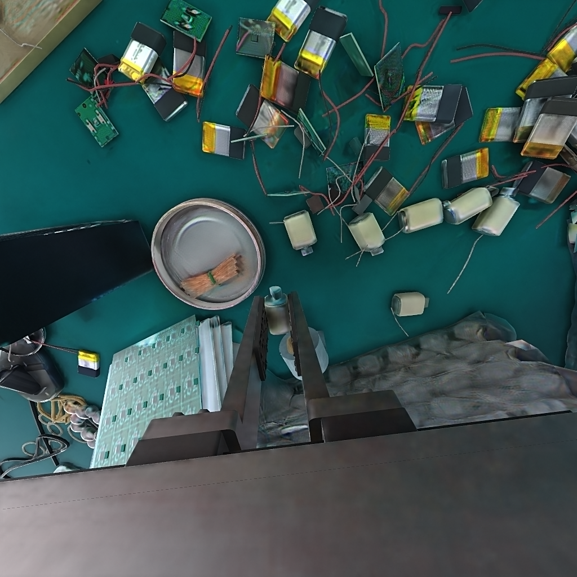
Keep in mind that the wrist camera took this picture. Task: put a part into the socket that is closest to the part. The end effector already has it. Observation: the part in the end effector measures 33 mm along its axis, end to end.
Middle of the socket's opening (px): (298, 342)
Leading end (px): (280, 328)
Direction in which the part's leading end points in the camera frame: [0.11, 0.85, 0.52]
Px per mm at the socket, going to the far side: 0.9
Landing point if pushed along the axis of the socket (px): (291, 348)
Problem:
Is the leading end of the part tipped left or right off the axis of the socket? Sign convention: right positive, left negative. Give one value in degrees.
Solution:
-15
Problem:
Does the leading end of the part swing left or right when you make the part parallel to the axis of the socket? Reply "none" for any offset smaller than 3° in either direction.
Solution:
Right
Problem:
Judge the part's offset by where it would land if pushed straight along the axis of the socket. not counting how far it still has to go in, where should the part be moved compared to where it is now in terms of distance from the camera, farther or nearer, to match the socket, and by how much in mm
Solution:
farther, 1.8 mm
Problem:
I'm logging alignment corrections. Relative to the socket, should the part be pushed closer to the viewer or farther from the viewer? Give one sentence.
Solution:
It should be pushed farther from the viewer.
